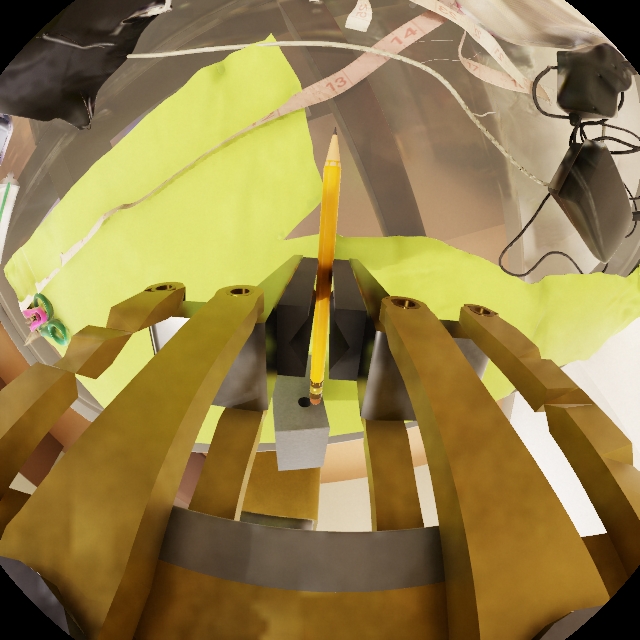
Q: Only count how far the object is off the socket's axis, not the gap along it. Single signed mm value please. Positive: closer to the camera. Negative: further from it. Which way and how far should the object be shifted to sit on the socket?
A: -2.1

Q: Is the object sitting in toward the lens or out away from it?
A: in

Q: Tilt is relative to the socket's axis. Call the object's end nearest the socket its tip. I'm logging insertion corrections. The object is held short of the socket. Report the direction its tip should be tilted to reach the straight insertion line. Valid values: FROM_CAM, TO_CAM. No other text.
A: FROM_CAM

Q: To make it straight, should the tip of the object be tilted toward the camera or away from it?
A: The tip should be tilted 6.8° away from the camera.

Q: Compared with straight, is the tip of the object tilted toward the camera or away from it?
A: The tip is tilted 6.8° toward the camera.

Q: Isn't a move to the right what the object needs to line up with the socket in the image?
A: No

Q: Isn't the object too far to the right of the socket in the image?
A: Yes

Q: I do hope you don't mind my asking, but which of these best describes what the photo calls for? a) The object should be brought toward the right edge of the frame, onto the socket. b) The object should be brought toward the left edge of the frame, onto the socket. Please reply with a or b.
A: b
